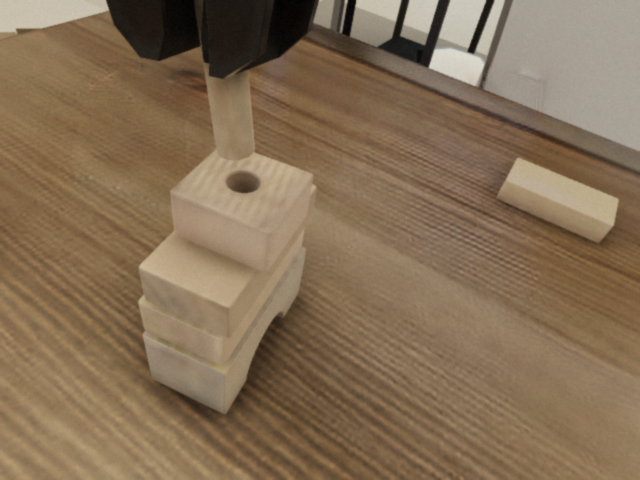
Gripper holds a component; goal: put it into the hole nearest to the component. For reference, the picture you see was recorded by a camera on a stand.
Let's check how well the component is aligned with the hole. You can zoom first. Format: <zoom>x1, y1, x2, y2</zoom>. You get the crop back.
<zoom>180, 100, 400, 320</zoom>
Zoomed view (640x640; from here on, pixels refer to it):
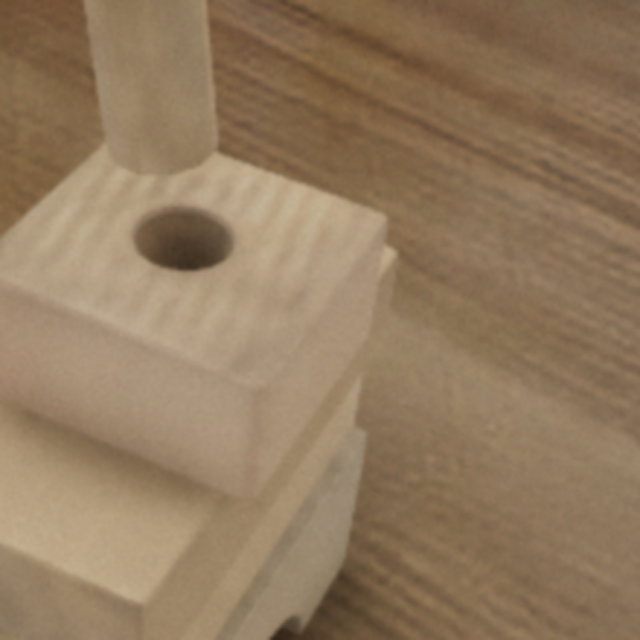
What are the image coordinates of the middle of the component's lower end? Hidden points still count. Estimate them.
x=162, y=147
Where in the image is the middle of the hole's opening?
x=184, y=235
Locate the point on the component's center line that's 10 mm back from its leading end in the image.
x=149, y=37
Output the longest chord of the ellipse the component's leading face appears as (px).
111 px
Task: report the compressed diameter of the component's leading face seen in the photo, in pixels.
59 px
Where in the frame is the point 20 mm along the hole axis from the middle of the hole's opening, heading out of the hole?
x=189, y=52
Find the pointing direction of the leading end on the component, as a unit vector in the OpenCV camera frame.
[-0.02, 0.73, 0.68]
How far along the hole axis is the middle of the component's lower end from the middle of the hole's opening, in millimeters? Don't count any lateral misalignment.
16.0 mm
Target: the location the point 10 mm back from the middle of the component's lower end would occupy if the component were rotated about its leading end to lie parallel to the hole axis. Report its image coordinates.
x=164, y=40
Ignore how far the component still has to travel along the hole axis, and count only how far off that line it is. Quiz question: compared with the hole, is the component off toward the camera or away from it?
Toward it
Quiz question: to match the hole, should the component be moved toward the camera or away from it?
Away from it
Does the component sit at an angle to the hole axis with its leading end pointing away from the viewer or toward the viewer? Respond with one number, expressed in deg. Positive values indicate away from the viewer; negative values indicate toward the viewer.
-3
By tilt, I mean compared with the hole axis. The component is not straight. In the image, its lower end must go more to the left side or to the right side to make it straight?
left
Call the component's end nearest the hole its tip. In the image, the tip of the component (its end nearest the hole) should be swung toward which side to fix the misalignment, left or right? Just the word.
left
